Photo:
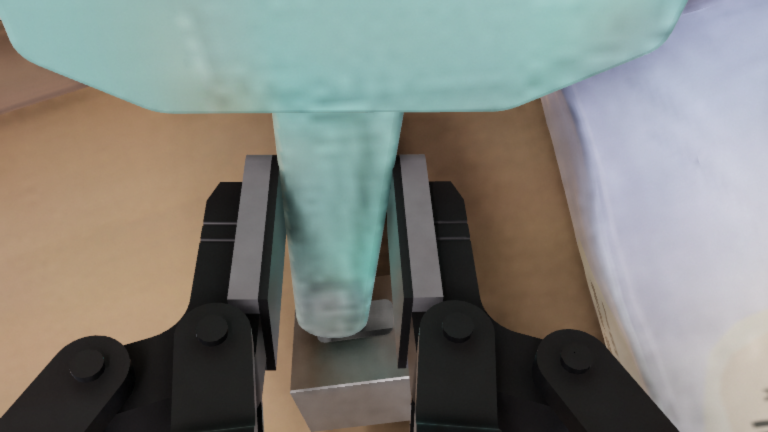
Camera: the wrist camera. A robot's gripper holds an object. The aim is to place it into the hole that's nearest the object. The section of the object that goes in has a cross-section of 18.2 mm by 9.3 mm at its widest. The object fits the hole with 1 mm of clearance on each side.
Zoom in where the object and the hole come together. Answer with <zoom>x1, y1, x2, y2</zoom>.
<zoom>190, 120, 440, 370</zoom>
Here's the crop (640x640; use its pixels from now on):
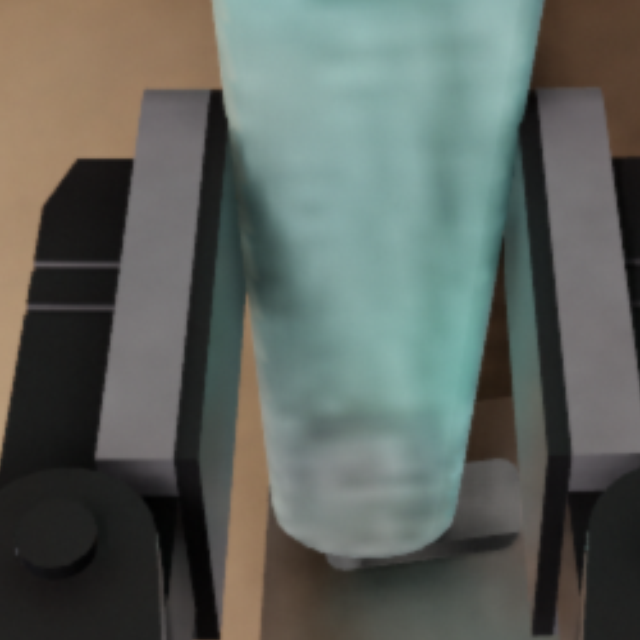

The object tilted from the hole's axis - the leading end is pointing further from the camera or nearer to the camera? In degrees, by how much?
8 deg further

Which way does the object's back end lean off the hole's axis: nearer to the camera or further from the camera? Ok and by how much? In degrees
8 deg nearer

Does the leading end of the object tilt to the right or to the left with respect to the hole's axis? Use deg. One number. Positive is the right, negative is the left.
-12

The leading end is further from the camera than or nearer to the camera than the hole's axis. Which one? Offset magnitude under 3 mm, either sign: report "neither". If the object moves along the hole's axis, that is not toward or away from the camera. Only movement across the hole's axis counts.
neither

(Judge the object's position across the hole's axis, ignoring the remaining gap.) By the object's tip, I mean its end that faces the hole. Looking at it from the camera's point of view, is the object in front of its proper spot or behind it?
front
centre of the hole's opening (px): (422, 513)
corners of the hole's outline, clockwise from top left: (327, 481), (517, 455), (521, 547), (324, 572)
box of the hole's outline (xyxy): [324, 455, 521, 572]
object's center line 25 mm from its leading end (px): (369, 381)
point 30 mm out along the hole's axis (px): (352, 327)
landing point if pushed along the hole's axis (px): (374, 542)
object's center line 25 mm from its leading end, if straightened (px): (302, 370)
